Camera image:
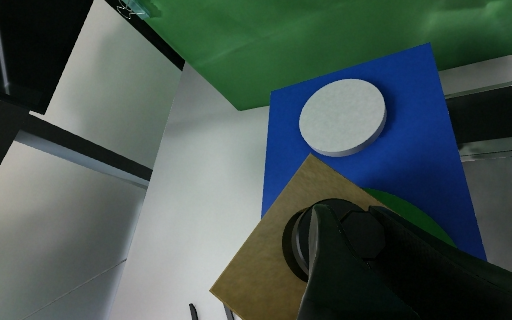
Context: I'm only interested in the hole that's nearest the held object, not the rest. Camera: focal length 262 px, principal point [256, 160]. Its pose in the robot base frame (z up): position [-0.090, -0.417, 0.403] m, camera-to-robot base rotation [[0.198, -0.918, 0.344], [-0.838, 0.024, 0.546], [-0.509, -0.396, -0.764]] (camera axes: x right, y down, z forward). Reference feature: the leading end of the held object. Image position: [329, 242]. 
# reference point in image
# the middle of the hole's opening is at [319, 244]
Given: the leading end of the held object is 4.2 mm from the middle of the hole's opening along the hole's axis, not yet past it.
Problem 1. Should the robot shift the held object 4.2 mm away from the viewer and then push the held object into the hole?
Not yet. That move goes the wrong way. Move the held object 4.2 mm toward the viewer. Then guide it straight in.

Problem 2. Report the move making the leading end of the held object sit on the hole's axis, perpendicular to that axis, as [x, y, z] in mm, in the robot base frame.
[-1.7, 3.2, 2.2]

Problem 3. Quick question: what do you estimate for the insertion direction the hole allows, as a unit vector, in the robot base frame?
[0.00, 0.57, -0.82]

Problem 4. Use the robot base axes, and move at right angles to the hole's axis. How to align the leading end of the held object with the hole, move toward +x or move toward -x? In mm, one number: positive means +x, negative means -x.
-1.7
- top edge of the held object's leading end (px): [321, 204]
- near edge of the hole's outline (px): [282, 249]
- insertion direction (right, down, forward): [-0.06, 0.34, 0.94]
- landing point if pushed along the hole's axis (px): [327, 242]
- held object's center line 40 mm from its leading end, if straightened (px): [362, 238]
